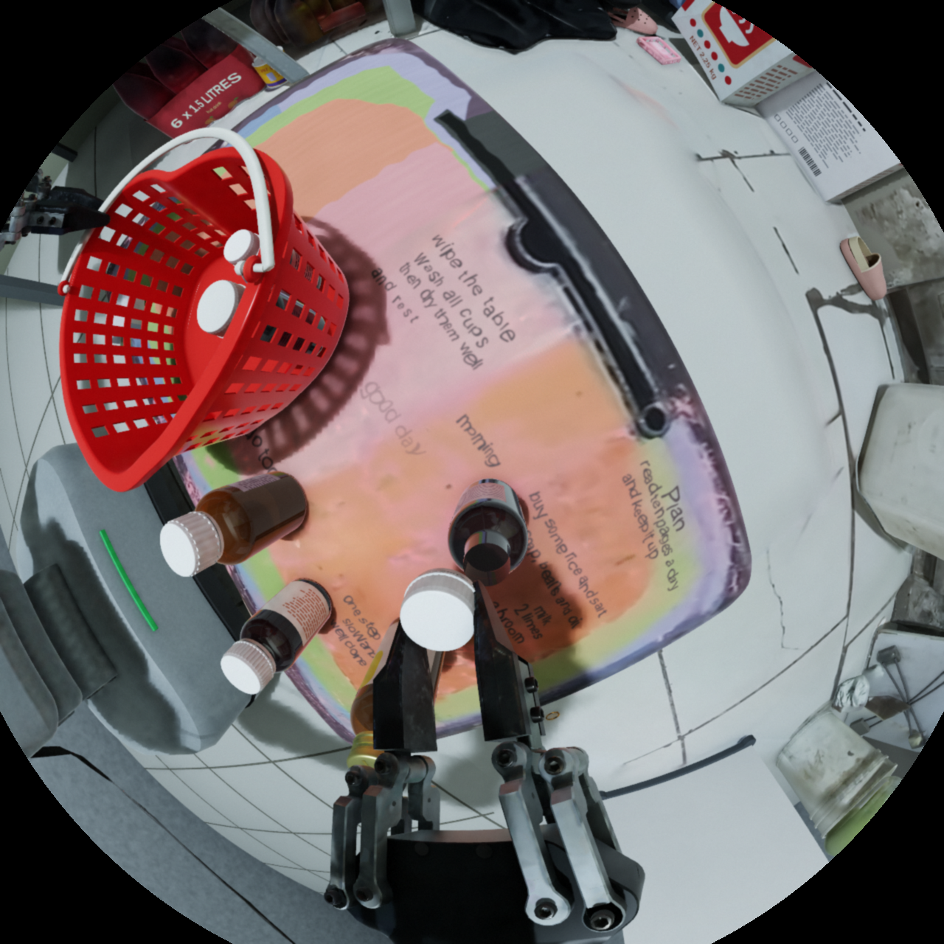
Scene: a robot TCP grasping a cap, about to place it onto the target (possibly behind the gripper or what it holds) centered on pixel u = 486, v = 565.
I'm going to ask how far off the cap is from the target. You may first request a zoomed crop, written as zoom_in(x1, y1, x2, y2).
zoom_in(390, 530, 560, 700)
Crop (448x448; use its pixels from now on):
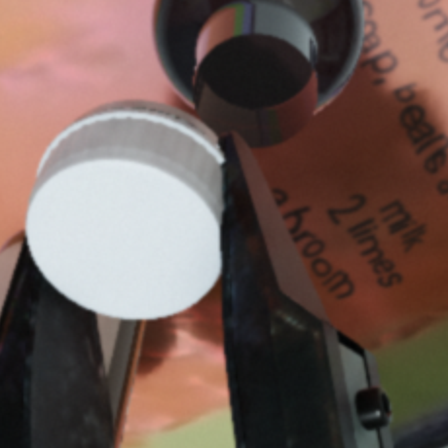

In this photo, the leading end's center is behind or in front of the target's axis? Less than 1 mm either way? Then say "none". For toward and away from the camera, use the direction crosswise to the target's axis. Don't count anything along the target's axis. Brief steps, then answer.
Leading end at [143, 180], target at [255, 92]
Gap along the axis ≈ 21.2 mm
Pushed straight on, it lands at [159, 119]
Its miss has a component of 41.0 px away from the viewer
Scale that way ≈ 5.47 px/mm
Offset = 41.0 / 5.47 = 7.5 mm
=> behind

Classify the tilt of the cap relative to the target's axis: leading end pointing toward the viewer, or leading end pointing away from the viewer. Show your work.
Leading end at [143, 180]
10 mm back along its center line: [131, 218]
If it were straight, that would be at [134, 215]
The difference has a component of 3.4 px away from the viewer
At about 6.07 px/mm, that's 3.4 / 6.07 = 0.6 mm
Its tail end leans asin(0.6 / 10) = 3° that way, so its leading end points toward the viewer
=> toward
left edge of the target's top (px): [192, 82]
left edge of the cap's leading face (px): [52, 162]
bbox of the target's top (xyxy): [192, 33, 318, 148]
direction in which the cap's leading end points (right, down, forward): [0.10, -0.21, 0.97]
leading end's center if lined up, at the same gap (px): [252, 151]
